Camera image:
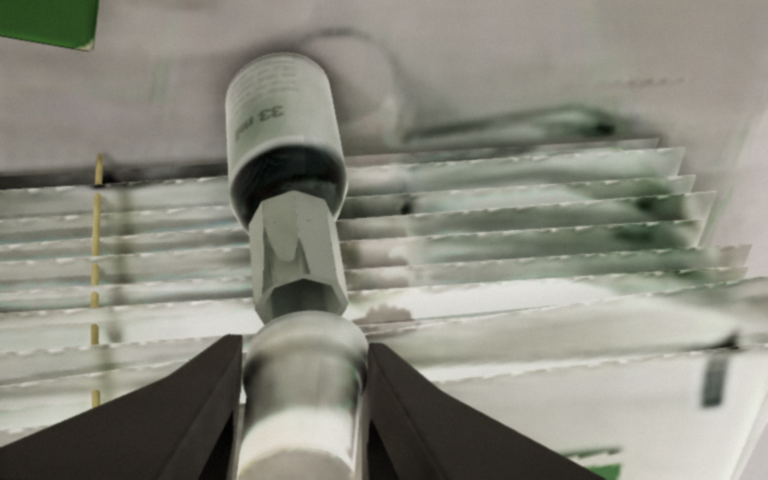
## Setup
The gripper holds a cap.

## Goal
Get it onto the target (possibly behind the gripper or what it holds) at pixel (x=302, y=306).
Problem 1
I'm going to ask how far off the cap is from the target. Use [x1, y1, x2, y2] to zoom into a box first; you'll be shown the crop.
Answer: [130, 120, 490, 480]
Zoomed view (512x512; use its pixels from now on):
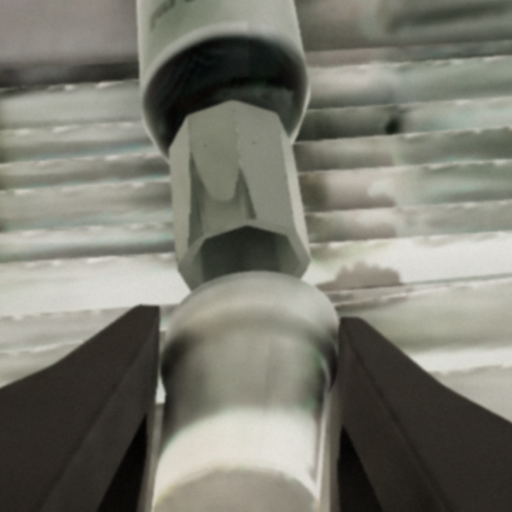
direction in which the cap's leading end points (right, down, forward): [0.00, -0.60, 0.80]
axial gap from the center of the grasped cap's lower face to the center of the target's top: 9 mm
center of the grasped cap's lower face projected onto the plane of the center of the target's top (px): (246, 279)
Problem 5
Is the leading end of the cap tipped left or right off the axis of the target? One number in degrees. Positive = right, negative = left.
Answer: 9
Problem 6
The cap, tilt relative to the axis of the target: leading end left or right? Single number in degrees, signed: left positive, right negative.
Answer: -9
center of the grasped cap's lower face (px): (253, 329)
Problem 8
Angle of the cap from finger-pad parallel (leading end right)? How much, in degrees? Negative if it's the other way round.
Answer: 2
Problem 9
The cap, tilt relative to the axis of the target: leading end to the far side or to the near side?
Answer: far side
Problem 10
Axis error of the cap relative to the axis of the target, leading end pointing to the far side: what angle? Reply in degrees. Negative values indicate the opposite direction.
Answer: 6
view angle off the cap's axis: 44 degrees
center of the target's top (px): (245, 265)
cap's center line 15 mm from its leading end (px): (244, 418)
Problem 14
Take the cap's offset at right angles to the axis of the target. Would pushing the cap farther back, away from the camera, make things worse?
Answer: Yes
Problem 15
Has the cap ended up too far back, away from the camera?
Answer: Yes
